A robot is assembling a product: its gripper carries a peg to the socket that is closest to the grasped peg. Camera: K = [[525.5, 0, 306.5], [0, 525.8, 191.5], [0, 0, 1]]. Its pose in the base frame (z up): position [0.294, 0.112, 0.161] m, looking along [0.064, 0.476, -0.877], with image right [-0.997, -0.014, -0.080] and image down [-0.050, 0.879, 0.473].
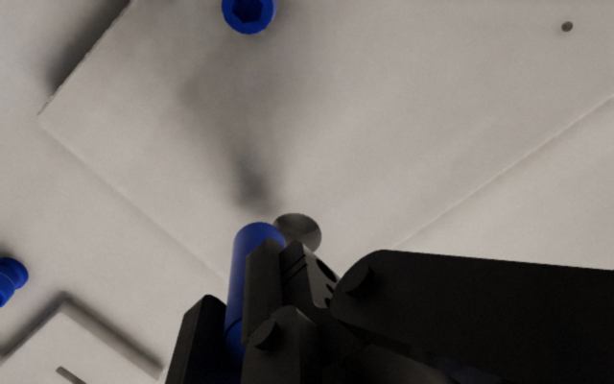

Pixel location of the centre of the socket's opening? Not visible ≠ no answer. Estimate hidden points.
[295, 235]

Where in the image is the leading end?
[259, 245]

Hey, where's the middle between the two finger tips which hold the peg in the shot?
[257, 313]

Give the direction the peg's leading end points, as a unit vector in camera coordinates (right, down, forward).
[-0.09, -0.34, 0.94]

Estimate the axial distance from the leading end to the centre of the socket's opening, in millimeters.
11.5

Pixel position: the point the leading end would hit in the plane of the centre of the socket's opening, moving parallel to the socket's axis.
[265, 225]

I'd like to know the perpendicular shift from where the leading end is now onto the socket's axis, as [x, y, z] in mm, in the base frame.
[-9.7, 3.4, 0.0]

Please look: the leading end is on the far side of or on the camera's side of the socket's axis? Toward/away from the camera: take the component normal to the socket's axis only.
Camera's side

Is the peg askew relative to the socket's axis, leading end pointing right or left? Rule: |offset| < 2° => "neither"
Left

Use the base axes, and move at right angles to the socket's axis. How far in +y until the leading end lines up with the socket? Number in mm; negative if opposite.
3.4

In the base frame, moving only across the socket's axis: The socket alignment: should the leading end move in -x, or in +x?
-x

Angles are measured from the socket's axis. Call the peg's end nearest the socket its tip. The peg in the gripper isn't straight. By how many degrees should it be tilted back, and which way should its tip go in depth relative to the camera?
10°, tip toward the camera

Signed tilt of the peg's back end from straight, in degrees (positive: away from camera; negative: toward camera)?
-10°

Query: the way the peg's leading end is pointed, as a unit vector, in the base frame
[0.16, 0.15, -0.98]

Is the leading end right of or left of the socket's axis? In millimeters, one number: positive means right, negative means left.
-10.2

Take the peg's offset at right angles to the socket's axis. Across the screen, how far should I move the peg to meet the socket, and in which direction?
10.2 mm to the right
